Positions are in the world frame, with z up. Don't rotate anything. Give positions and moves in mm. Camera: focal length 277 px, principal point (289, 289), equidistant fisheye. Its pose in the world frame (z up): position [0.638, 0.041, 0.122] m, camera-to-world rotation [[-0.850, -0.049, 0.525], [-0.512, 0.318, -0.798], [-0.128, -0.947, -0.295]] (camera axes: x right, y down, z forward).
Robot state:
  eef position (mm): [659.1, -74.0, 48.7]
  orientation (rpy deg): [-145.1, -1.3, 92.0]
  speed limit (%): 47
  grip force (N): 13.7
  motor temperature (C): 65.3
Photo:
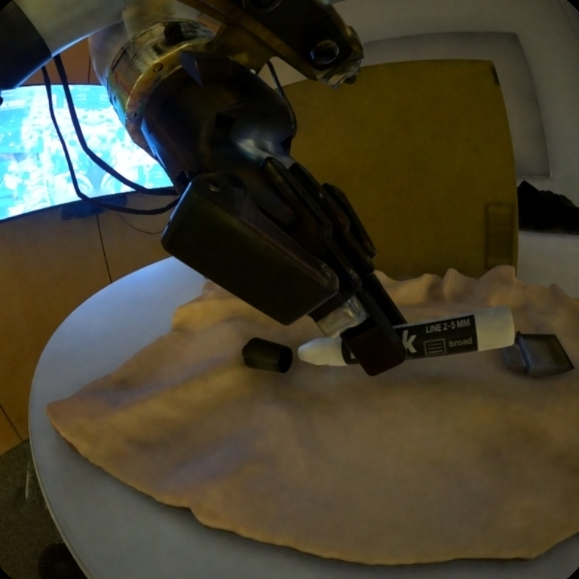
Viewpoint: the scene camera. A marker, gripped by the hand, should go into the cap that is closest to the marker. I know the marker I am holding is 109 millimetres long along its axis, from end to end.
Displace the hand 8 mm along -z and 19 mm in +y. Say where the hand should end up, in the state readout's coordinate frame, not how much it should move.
[659.1, -55.0, 40.7]
